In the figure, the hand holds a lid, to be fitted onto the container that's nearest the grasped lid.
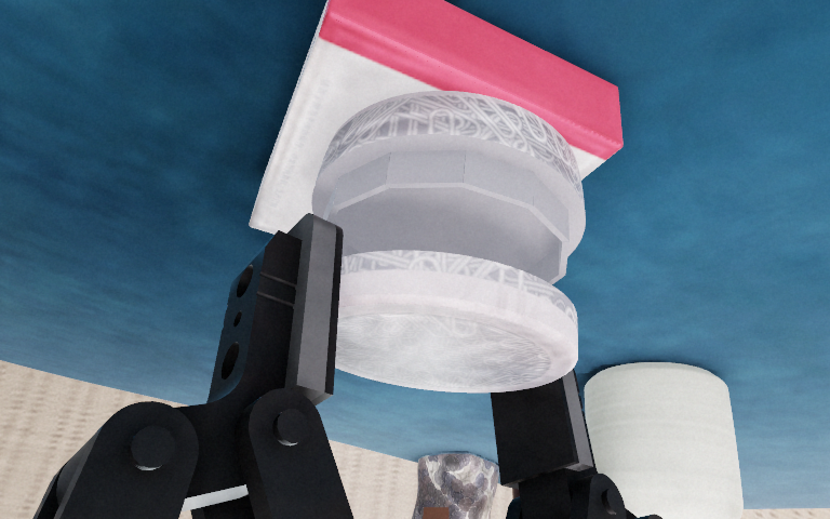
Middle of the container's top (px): [442, 257]
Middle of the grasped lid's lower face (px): [435, 315]
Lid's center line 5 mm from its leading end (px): [432, 335]
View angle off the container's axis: 60°
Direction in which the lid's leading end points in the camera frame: [0.12, -0.89, 0.45]
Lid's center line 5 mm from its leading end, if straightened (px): [433, 335]
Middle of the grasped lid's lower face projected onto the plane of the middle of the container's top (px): [439, 274]
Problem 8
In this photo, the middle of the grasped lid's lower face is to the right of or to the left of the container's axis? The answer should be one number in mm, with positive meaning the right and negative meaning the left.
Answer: -0.3
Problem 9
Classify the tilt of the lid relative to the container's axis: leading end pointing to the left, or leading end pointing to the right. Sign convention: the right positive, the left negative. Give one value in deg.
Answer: 0
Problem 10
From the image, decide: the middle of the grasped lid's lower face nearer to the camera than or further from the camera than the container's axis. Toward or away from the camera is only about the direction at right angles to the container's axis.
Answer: Further
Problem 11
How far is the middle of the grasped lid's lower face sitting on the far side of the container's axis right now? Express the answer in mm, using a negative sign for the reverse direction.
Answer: 8.1
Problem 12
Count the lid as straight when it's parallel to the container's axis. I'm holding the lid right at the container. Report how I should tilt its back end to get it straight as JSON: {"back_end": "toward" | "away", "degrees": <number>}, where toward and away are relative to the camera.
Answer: {"back_end": "toward", "degrees": 3}
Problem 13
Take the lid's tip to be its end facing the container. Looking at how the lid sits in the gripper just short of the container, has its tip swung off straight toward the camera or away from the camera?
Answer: Its tip has swung 3° toward the camera.
